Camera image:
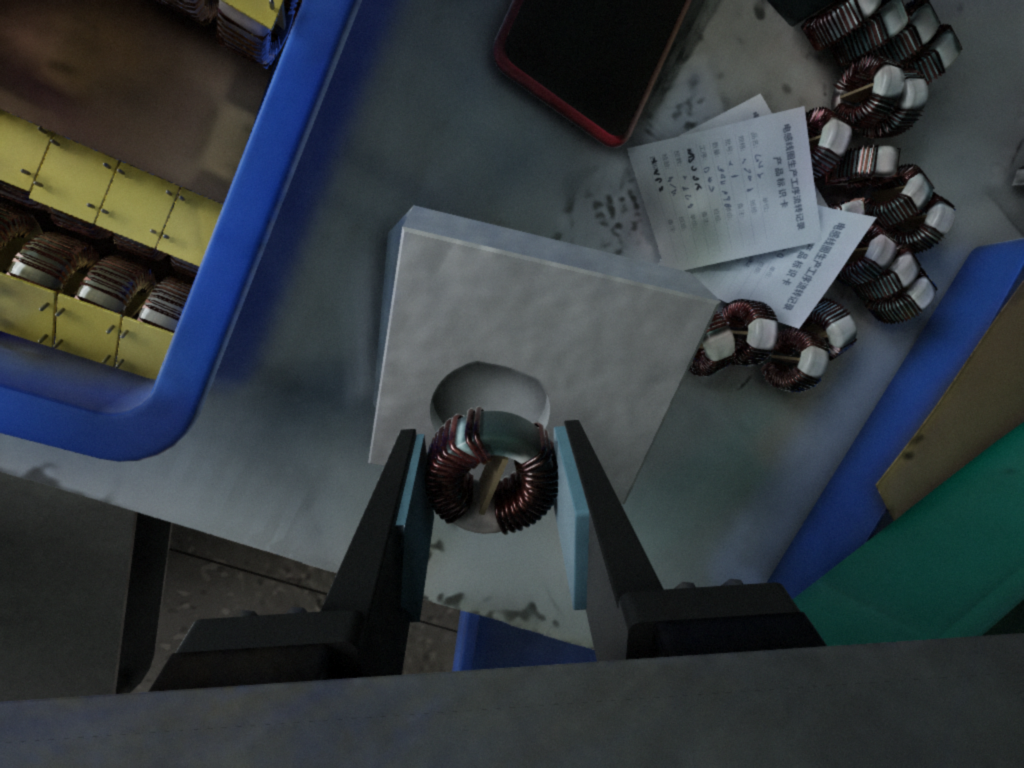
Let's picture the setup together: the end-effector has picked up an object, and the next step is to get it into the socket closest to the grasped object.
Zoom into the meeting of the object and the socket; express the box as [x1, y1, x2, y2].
[370, 260, 670, 560]
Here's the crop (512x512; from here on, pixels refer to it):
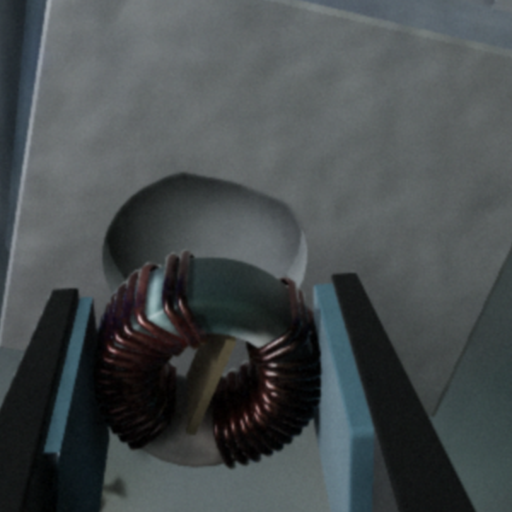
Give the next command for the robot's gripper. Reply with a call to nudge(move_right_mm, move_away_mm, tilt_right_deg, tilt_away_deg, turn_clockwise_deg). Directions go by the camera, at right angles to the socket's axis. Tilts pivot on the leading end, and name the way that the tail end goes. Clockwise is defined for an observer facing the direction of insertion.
nudge(-0.2, 5.5, 0, -1, 0)
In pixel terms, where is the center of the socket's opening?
(205, 260)
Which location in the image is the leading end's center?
(207, 328)
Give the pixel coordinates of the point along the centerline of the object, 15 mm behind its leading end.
(209, 388)
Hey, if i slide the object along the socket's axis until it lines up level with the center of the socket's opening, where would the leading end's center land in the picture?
(205, 238)
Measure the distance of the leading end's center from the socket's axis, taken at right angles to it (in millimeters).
5.5 mm
